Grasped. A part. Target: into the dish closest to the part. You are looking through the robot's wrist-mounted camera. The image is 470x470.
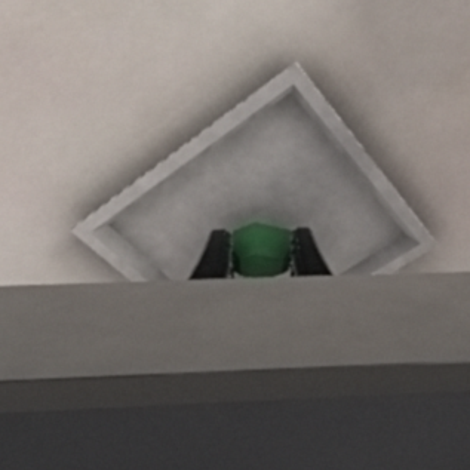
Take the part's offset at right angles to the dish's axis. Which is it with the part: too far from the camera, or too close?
Too close to the camera, 3.1 mm.

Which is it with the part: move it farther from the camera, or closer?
Move it farther from the camera, 3.1 mm.

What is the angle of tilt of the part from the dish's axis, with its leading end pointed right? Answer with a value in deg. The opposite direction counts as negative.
-0.2

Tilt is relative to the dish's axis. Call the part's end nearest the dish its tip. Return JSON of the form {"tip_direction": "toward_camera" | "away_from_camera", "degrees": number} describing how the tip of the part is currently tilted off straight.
{"tip_direction": "toward_camera", "degrees": 4.6}

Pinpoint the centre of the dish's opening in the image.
(260, 238)

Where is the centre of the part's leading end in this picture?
(260, 238)

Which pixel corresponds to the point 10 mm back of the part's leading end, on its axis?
(260, 260)

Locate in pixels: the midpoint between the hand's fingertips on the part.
(262, 253)

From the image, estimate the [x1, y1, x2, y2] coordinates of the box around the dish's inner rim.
[91, 85, 419, 354]

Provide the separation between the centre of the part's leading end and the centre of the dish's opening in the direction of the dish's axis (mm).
4.6 mm

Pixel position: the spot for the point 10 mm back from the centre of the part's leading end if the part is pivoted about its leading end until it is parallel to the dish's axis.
(260, 258)

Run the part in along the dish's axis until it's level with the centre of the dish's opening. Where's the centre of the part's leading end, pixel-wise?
(260, 230)
